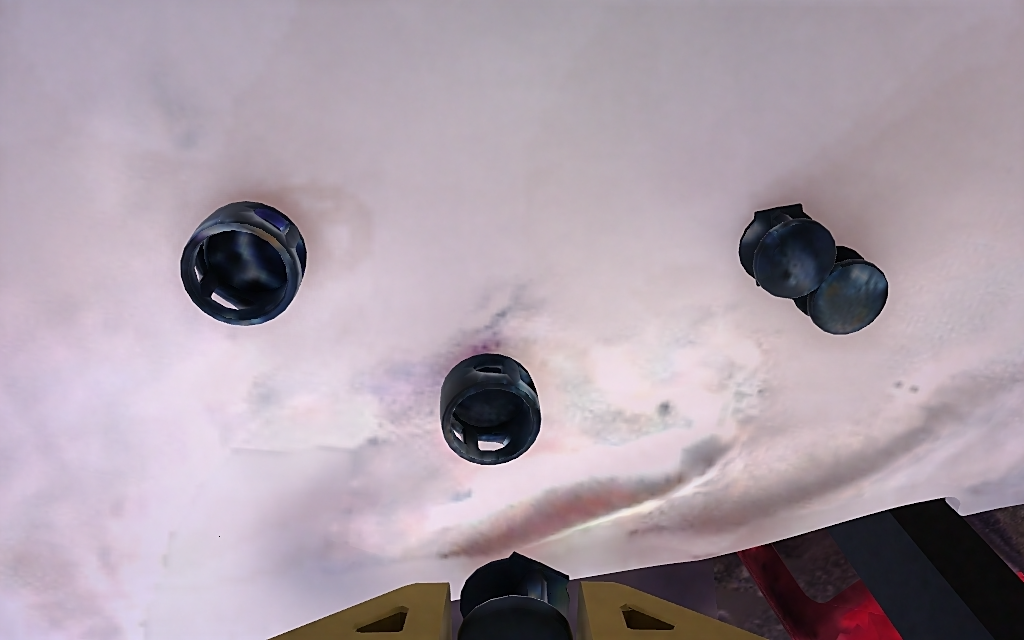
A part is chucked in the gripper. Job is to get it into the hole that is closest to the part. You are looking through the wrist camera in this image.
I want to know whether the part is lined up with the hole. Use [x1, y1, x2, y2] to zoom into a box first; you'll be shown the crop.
[320, 270, 690, 640]
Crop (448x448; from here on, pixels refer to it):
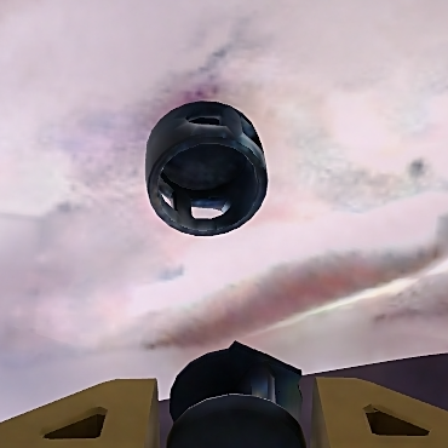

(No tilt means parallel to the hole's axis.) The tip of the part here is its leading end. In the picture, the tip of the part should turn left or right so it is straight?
left

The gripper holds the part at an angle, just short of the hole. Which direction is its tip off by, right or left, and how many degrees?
Right, 5 degrees
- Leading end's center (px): x=235, y=398
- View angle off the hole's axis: 34°
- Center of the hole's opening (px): x=208, y=188

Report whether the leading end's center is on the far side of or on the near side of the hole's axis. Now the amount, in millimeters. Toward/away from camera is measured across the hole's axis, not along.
Far side, 1.7 mm

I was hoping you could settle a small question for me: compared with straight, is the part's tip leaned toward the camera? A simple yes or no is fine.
No

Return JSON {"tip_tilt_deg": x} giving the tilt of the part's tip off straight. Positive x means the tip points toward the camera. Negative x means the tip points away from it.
{"tip_tilt_deg": -2}
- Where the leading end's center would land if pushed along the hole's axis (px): x=208, y=199
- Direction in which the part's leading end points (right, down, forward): [0.00, -0.41, 0.91]
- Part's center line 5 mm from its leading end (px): x=236, y=437
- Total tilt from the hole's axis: 6°
